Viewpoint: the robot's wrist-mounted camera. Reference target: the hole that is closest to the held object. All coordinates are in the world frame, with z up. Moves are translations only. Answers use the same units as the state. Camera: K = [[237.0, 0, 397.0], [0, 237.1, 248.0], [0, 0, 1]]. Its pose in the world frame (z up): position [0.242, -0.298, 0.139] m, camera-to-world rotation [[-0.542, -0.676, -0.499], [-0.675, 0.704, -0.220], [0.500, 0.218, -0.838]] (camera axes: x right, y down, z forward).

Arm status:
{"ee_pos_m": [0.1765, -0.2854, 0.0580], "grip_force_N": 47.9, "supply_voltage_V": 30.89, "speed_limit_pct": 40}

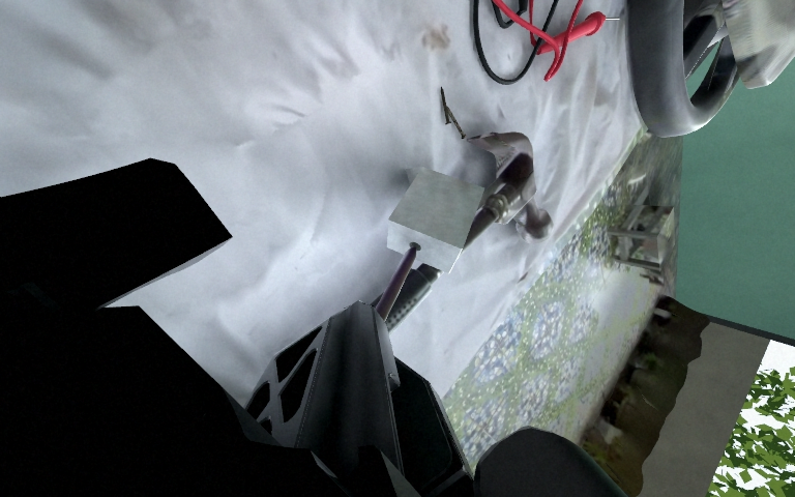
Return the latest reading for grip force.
47.9 N
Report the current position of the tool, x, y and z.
[0.1765, -0.2854, 0.0580]
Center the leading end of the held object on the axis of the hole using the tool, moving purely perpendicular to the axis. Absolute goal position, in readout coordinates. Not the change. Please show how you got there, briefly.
Now at [0.1765, -0.2854, 0.0580]
Move by [0.0001, -0.0001, 0.0001]
x: 0.1765 + 0.0001 = 0.1766
y: -0.2854 - 0.0001 = -0.2855
z: 0.0580 + 0.0001 = 0.0581
Answer: [0.1766, -0.2855, 0.0581]
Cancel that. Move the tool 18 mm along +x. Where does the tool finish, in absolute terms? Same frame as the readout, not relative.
[0.1945, -0.2854, 0.0580]
